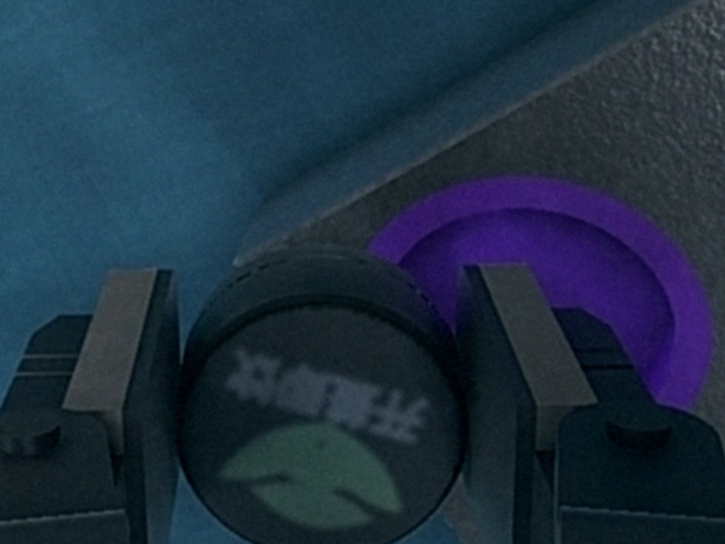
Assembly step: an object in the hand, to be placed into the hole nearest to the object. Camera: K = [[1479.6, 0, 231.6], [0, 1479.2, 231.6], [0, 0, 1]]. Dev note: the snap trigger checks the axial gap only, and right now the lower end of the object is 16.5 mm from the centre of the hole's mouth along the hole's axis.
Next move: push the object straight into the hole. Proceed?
Not yet. Swing the object's tail end 9° left and 14° to the far side, pivoting on its leading end. Shift the object 20.9 mm right. Then push it straight in.
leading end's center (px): (320, 373)
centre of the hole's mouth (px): (523, 334)
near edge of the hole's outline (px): (559, 212)
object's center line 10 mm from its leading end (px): (320, 414)
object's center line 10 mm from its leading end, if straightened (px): (301, 430)
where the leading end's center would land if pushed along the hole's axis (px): (348, 292)
